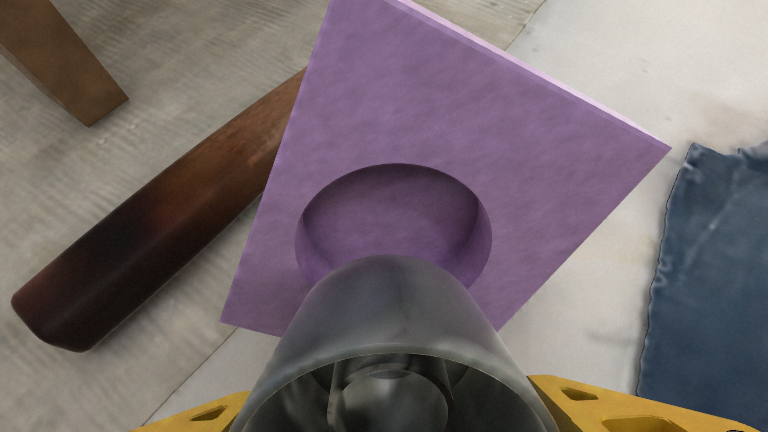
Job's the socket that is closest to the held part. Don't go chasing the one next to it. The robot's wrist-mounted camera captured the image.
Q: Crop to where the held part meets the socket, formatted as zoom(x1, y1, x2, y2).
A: zoom(160, 22, 570, 432)
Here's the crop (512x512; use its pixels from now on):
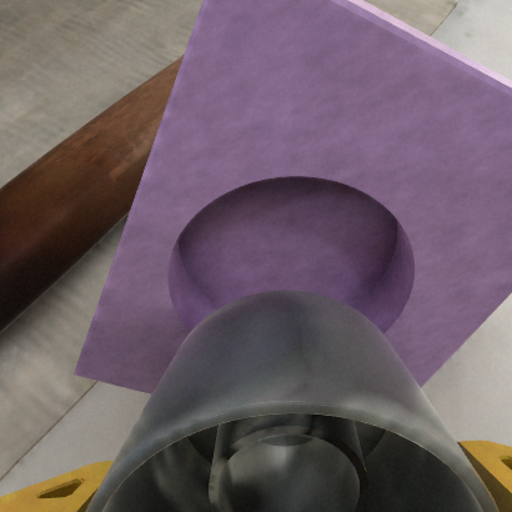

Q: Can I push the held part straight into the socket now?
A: No. Tilt the held part's tail end 16° further from the camera, pivoting on its leading end. Move the held part 3.2 mm to the right and 14.9 mm nearer to the camera. Then guide it straight in.
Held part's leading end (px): (285, 393)
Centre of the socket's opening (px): (291, 286)
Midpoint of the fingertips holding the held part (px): (288, 473)
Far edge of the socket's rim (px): (296, 369)
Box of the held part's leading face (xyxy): [170, 288, 399, 484]
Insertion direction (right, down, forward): [-0.03, -0.57, 0.82]
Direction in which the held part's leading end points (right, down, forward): [-0.01, -0.31, 0.95]
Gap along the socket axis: 18.9 mm
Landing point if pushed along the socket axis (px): (282, 332)
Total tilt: 16°
